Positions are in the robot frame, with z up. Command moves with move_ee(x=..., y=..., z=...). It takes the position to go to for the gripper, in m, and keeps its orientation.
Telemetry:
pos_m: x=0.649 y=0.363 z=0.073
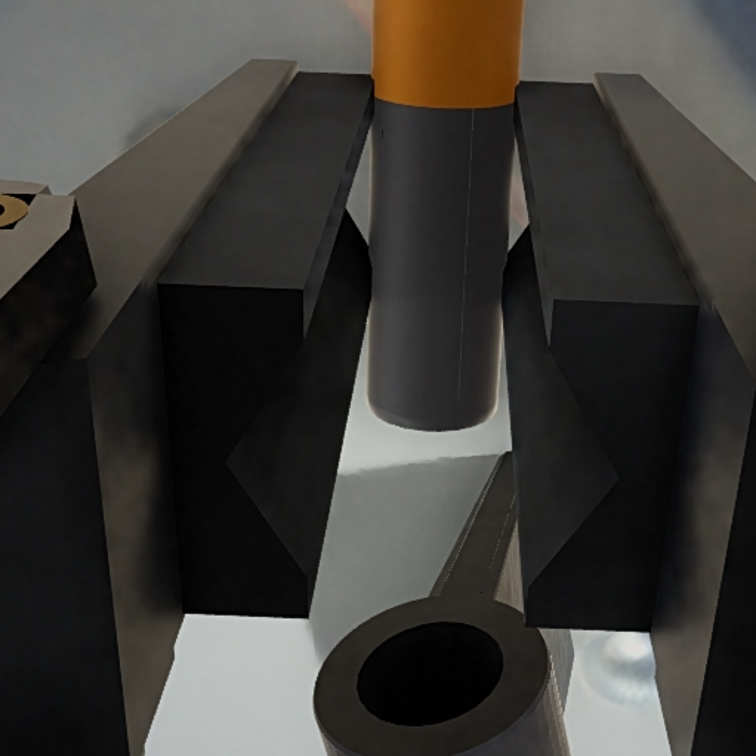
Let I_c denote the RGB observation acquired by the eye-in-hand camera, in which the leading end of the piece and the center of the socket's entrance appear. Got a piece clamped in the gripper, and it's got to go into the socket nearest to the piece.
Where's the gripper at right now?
x=0.649 y=0.363 z=0.073

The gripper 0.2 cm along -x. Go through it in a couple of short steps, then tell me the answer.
Now at x=0.649 y=0.363 z=0.073
Move by x=-0.002 y=0.000 z=0.000
x: 0.649 - 0.002 = 0.647
y: 0.363 + 0.000 = 0.363
z: 0.073 + 0.000 = 0.073
Answer: move_ee(x=0.647, y=0.363, z=0.073)
